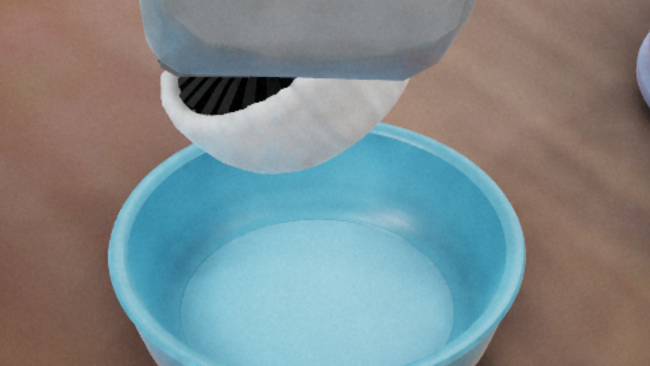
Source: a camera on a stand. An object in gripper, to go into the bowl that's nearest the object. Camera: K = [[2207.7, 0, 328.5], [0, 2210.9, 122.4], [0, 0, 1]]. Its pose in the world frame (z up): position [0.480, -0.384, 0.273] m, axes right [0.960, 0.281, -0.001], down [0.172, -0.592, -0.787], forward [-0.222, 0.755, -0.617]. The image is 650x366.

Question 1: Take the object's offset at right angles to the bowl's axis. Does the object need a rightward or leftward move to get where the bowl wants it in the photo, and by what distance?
Leftward, 3.0 mm

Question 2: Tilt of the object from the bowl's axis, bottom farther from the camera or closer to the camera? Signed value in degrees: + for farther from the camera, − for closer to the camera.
1

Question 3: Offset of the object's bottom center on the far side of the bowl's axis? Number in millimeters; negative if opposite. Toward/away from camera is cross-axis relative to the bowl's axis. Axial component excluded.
4.3

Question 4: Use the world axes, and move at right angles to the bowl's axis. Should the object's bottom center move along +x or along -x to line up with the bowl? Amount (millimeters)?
1.6 mm -x

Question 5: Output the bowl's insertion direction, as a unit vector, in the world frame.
[0.00, 0.00, -1.00]

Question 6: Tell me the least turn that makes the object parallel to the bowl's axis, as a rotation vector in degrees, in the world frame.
[-10, 32, 0]

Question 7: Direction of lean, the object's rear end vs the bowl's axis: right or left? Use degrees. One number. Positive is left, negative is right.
34
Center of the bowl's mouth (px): [316, 242]
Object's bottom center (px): [333, 96]
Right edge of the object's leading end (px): [423, 48]
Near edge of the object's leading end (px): [334, 164]
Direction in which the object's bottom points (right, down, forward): [0.56, 0.65, 0.52]
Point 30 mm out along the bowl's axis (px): [316, 106]

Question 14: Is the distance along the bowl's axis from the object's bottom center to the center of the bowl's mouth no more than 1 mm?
No
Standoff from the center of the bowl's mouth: 28.8 mm
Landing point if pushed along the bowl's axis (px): [333, 226]
